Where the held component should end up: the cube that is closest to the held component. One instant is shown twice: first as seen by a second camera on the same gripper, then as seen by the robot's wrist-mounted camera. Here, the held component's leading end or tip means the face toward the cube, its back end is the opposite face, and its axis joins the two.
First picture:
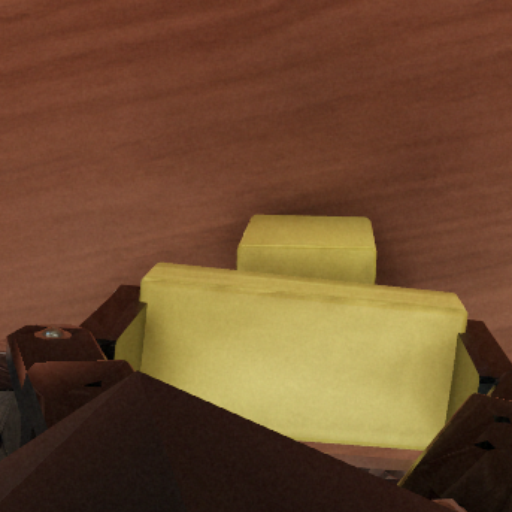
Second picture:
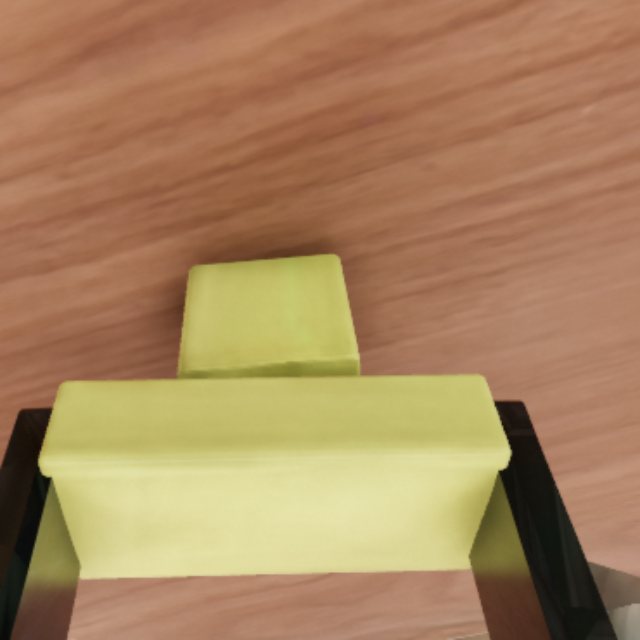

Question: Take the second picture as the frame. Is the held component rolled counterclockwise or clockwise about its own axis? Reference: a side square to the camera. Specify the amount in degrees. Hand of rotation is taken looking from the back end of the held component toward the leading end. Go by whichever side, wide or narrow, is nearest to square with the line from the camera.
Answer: clockwise, 1°

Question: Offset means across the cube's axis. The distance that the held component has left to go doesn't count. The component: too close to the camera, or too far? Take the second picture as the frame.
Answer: Too close

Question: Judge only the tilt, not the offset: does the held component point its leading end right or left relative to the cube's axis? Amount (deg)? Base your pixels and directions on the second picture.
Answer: 0°

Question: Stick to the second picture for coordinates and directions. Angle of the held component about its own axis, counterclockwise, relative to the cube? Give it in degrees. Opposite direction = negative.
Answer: -5

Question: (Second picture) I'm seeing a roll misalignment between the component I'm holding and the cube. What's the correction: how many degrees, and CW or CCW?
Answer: 5° CCW

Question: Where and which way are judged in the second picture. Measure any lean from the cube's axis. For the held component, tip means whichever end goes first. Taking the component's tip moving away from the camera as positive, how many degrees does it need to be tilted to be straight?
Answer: 4°
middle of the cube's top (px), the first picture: (304, 312)
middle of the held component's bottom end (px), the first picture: (302, 345)
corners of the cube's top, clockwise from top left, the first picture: (232, 242), (377, 245), (372, 378), (232, 377)
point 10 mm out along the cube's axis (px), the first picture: (303, 328)
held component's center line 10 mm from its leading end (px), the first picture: (301, 361)
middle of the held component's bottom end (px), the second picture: (274, 438)
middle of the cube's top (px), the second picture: (274, 429)
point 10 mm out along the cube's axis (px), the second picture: (276, 477)
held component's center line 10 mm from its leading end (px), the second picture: (275, 494)
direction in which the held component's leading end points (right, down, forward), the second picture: [-0.03, -0.64, 0.77]
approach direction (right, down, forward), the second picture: [-0.04, -0.59, 0.81]
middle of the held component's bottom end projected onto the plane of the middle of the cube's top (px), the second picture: (273, 408)
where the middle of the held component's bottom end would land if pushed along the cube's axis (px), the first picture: (302, 334)

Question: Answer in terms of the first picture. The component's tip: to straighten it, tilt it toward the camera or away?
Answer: Toward, by 4°.

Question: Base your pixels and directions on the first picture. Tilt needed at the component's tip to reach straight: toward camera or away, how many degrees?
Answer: Toward, 4°
